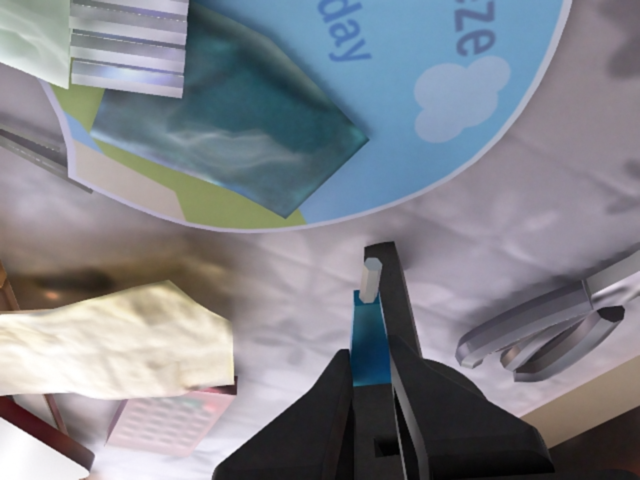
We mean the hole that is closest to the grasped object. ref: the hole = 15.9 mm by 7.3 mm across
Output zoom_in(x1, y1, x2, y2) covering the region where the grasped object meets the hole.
zoom_in(210, 200, 490, 480)
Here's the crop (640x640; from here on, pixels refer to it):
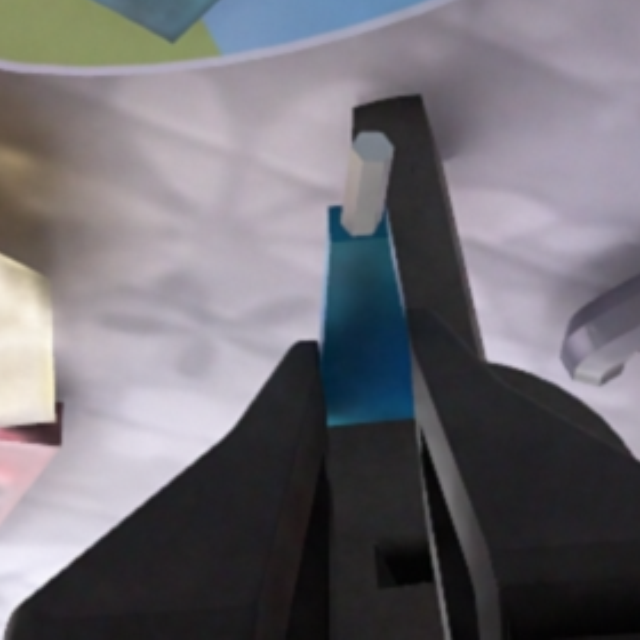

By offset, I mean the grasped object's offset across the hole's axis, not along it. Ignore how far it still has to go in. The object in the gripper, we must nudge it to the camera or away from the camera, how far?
To the camera, 8.7 mm.

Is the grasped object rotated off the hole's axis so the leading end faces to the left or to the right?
Left

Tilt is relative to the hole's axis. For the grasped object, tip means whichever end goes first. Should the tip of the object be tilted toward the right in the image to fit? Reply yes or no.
yes
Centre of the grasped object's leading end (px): [368, 407]
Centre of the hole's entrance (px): [432, 555]
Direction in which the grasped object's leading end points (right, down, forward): [0.08, 0.66, 0.74]
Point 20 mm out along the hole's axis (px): [402, 490]
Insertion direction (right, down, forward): [0.28, 0.64, 0.72]
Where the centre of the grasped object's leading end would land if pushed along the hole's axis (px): [411, 501]
